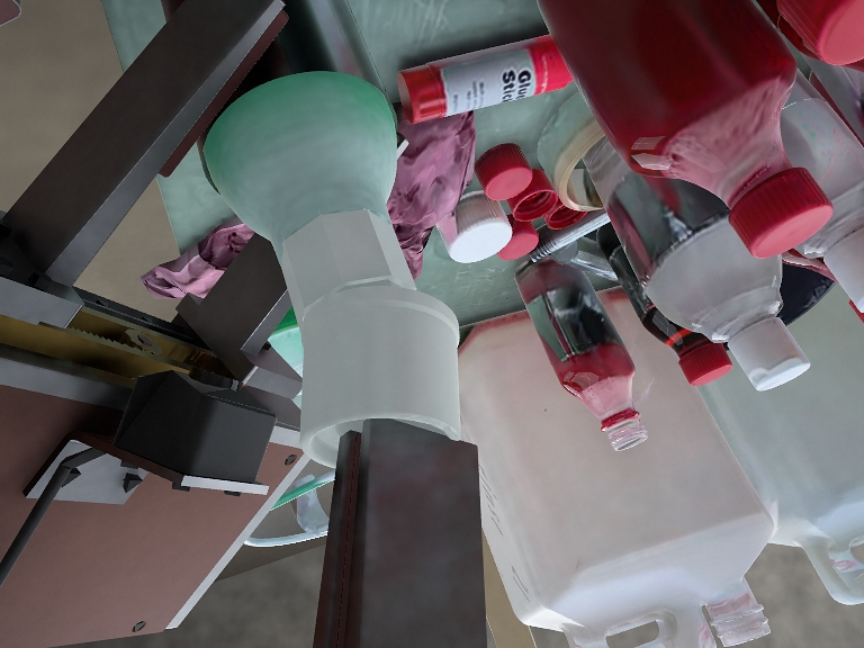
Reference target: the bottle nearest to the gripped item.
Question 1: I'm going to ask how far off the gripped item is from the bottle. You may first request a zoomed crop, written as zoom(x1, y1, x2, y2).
zoom(250, 170, 530, 450)
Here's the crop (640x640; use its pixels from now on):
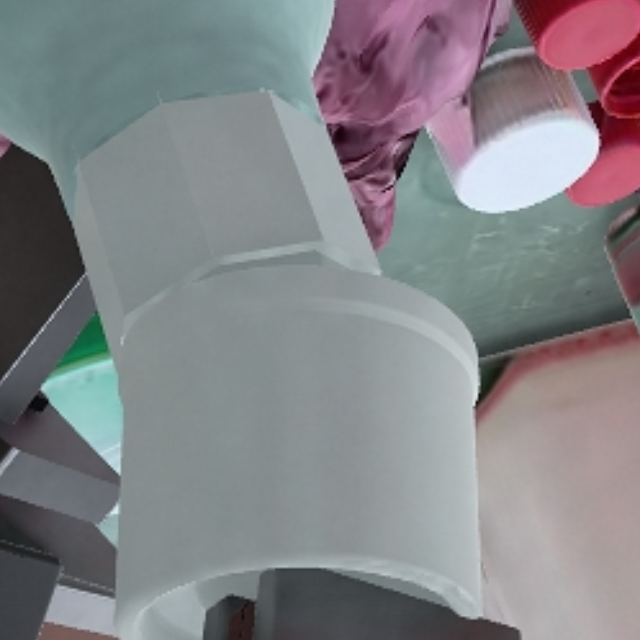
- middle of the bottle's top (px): [249, 322]
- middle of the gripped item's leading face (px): [299, 354]
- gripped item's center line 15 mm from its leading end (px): [299, 509]
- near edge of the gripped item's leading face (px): [272, 254]
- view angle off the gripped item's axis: 58.8°
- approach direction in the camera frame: [-0.33, -0.84, 0.43]
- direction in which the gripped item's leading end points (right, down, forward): [-0.04, -0.85, 0.52]
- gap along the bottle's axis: 0.0066 m
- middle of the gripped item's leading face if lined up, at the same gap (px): [270, 384]
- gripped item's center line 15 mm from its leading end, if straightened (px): [352, 505]
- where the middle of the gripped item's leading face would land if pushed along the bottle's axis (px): [277, 292]
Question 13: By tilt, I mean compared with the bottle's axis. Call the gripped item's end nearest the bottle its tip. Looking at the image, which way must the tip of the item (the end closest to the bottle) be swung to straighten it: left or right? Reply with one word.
left
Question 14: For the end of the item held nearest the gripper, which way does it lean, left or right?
left
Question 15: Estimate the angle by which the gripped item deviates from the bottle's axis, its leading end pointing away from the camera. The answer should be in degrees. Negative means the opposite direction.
5.8
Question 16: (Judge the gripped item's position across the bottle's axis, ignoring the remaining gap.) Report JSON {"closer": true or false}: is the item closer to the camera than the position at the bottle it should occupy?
{"closer": true}
